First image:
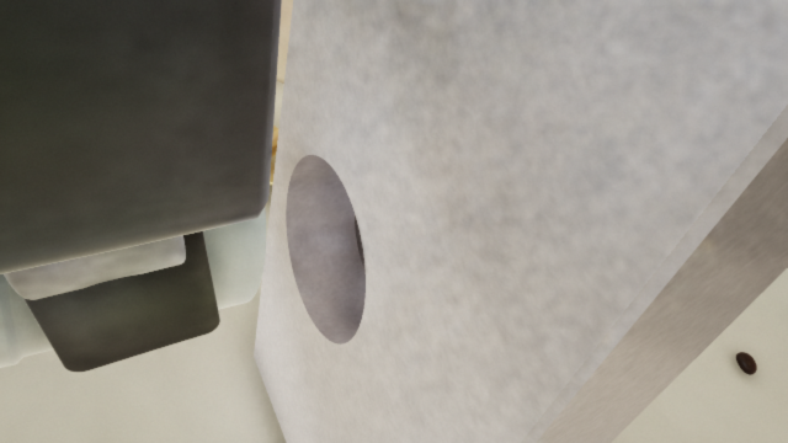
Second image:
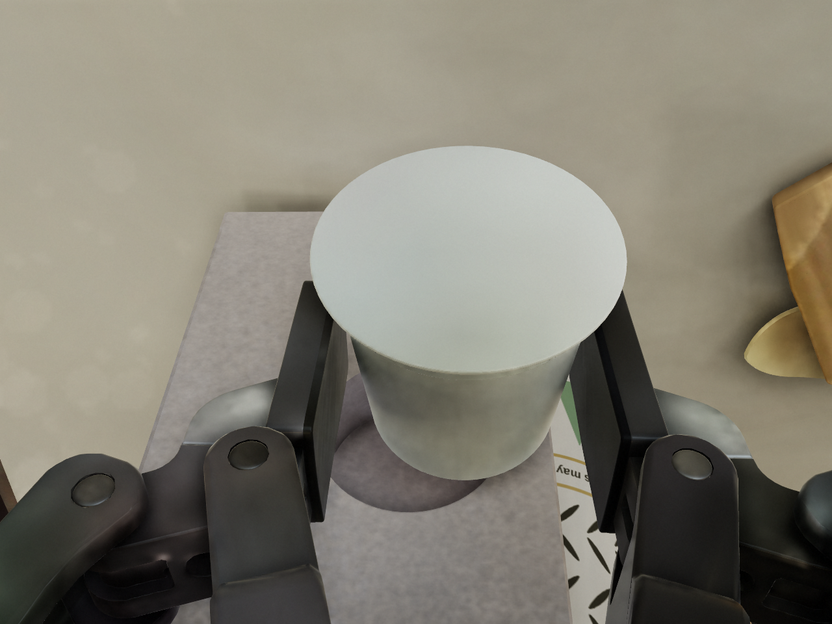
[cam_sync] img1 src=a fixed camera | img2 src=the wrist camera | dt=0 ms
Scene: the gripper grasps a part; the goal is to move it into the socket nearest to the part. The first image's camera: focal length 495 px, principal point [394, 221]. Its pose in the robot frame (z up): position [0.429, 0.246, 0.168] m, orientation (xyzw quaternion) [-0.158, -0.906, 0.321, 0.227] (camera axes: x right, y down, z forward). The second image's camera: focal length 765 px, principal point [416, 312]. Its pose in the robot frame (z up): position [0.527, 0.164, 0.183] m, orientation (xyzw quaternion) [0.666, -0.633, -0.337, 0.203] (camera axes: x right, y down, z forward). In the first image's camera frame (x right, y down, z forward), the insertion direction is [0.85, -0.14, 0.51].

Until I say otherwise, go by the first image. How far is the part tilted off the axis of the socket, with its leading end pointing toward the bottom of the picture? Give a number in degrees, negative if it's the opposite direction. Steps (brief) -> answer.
Leading end at [235, 215]
10 mm back along its center line: [186, 218]
If it were straight, that would be at [186, 222]
The difference has a component of 3.2 px toward the top of the picture
At about 4.94 px/mm, that's 3.2 / 4.94 = 0.6 mm
Its back end leans asin(0.6 / 10) = 3° that way, so its leading end points toward the bottom of the picture
=> +3

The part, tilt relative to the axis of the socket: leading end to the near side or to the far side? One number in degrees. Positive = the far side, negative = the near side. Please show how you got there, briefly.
If it were straight, the part would be seen about 77° from end-on
It's seen about 73° from end-on
Its back end leans 77 - 73 = 4° to the near side, so its leading end points to the far side
=> +4

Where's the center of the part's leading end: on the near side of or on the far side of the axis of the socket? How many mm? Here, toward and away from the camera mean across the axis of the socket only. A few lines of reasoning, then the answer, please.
The first image: leading end at [235, 215], socket at [319, 250]
The second image: leading end at [462, 398], socket at [410, 429]
Let g be the gap along the axis, d the offset away from the first image's camera, and s the offset downward in the first image
s ≈ -10.2 mm
In the first image it looks 16.1 mm out along the axis: 0.93 g + 0.37 d + 0.02 s = 16.1
In the second image it looks 10.9 mm across the axis (right is positive): 0.78 d - 0.62 s = 10.9
Solving: g = 15.2 mm, d = 5.9 mm
=> 5.9 mm to the far side
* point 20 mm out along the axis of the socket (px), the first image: [226, 267]
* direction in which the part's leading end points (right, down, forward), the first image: [0.82, -0.07, 0.56]
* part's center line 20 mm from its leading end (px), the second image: [463, 338]
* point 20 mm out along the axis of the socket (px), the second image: [406, 370]
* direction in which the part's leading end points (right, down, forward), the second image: [0.03, 0.64, 0.77]
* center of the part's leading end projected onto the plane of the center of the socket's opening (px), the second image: [461, 442]
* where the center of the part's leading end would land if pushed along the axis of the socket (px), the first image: [303, 206]
